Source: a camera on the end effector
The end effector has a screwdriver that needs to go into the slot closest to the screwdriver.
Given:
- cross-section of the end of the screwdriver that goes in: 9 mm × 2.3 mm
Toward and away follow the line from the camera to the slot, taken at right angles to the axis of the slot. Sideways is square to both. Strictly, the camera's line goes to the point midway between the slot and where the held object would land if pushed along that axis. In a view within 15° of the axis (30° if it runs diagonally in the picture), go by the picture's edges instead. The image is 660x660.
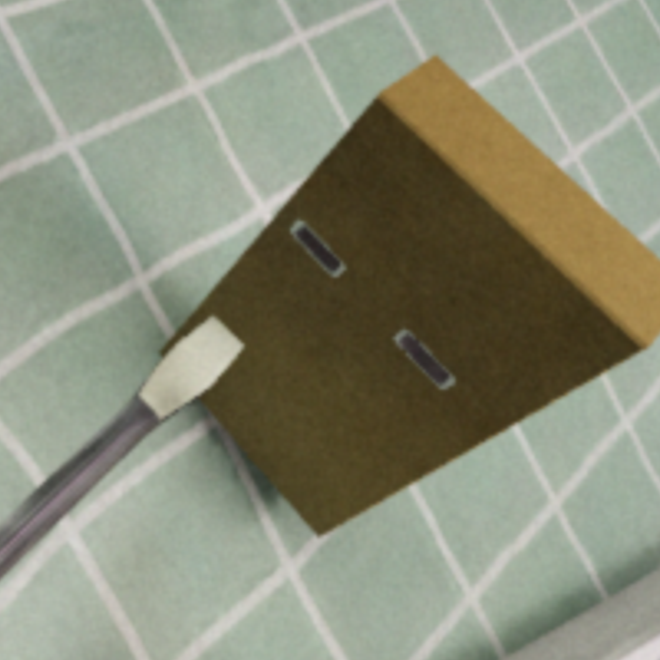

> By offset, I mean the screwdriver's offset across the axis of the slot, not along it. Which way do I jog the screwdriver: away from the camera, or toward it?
toward

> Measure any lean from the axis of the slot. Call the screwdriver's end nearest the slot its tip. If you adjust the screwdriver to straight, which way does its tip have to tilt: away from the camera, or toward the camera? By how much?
Toward the camera, 6 degrees

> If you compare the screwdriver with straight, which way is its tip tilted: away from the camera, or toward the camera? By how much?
Away from the camera, 6 degrees

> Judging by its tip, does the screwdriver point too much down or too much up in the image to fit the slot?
up

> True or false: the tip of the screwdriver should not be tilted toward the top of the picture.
True

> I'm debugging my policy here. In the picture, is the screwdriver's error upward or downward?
Downward

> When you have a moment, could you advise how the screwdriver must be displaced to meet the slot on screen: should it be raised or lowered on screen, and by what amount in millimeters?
Raised, 1.7 mm

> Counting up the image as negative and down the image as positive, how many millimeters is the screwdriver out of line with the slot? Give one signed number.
+1.7 mm
